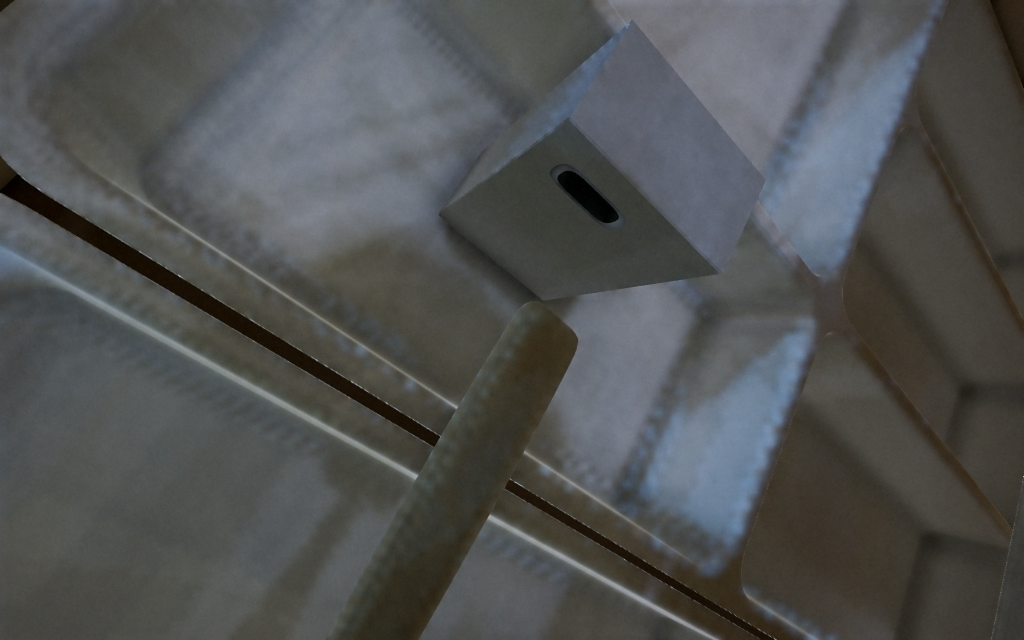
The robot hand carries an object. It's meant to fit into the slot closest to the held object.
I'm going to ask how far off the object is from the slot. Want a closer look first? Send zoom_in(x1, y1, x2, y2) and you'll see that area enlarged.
zoom_in(380, 140, 850, 610)
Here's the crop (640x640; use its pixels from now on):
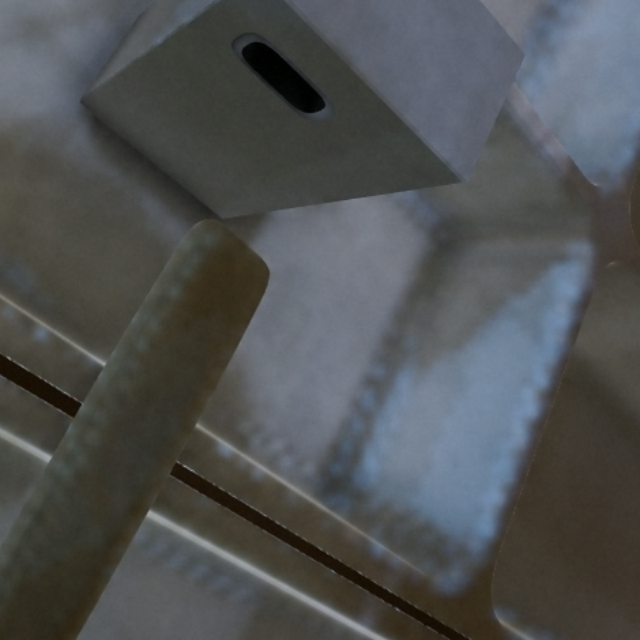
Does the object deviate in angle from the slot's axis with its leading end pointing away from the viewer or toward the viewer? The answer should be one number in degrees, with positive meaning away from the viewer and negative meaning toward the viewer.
5
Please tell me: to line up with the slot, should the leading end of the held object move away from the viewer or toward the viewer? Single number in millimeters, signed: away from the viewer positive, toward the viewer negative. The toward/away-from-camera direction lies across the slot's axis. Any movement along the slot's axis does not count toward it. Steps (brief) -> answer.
Leading end at [238, 241], slot at [283, 79]
Gap along the axis ≈ 31.3 mm
Pushed straight in, it lands at [330, 78]
Its miss has a component of 23.6 px toward the viewer
Scale that way ≈ 3.64 px/mm
Offset = 23.6 / 3.64 = 6.5 mm
So: 6.5
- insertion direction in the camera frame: [0.49, -0.82, 0.29]
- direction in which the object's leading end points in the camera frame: [0.48, -0.79, 0.38]
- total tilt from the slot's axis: 6°
